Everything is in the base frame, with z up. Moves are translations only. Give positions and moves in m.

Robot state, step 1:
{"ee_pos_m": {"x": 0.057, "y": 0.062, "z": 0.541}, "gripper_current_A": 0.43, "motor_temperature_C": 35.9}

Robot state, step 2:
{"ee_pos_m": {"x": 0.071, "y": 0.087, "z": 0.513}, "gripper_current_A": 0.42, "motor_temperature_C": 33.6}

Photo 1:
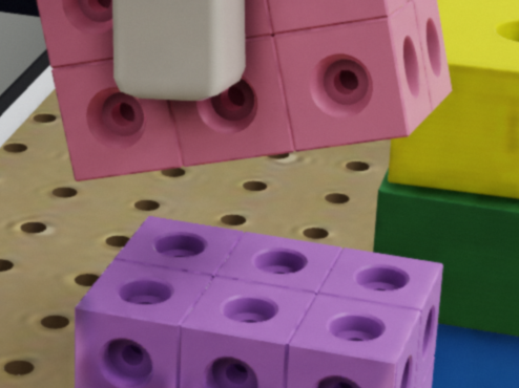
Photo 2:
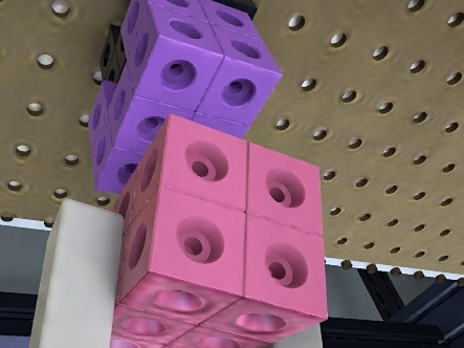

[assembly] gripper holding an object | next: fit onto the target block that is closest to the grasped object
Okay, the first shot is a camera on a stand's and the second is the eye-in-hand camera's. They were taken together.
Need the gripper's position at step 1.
{"x": 0.057, "y": 0.062, "z": 0.541}

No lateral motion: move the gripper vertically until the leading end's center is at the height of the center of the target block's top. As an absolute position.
{"x": 0.071, "y": 0.087, "z": 0.484}

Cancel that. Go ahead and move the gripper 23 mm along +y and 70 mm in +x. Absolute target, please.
{"x": 0.141, "y": 0.110, "z": 0.513}

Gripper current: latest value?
0.42 A
